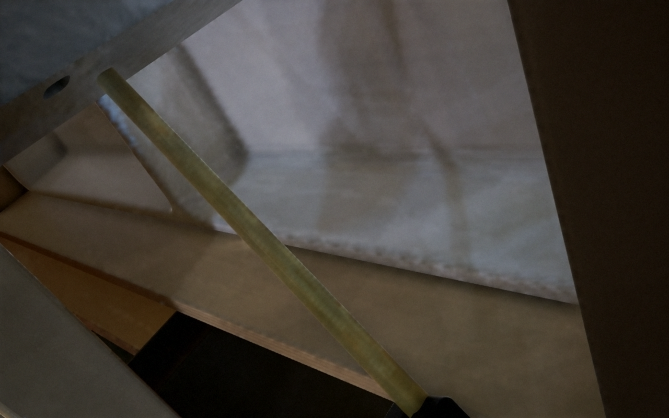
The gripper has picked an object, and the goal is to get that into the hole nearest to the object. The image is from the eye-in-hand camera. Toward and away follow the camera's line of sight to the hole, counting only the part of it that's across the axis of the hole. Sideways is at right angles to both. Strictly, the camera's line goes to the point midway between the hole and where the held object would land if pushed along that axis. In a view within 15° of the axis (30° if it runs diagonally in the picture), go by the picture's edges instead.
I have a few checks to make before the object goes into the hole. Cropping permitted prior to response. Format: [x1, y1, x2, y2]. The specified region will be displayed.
[0, 0, 230, 230]
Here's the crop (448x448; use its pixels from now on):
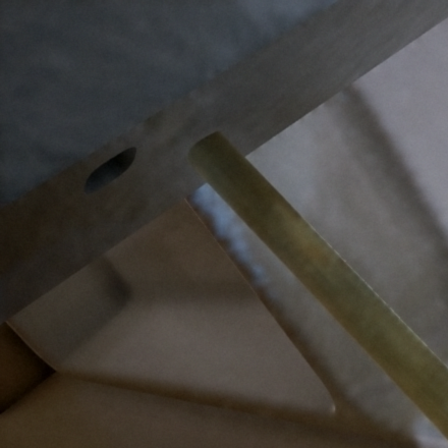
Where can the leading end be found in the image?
(204, 146)
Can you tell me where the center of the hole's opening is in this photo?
(110, 170)
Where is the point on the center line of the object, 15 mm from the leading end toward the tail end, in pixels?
(310, 259)
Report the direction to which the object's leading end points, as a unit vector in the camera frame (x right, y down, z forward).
[-0.67, -0.73, -0.12]
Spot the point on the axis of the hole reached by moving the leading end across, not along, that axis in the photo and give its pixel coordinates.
(124, 184)
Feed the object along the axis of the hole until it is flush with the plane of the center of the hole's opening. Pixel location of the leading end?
(191, 133)
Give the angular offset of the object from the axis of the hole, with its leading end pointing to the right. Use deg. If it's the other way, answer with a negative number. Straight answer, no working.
+1
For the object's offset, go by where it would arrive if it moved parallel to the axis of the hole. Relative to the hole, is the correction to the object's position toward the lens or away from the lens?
Toward the lens
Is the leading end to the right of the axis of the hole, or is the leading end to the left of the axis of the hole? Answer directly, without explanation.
right
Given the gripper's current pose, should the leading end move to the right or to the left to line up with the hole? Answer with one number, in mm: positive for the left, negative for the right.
+7.8
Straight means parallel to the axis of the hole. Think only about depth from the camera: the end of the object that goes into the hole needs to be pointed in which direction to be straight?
Toward the camera
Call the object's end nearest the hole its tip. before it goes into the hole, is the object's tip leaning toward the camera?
no
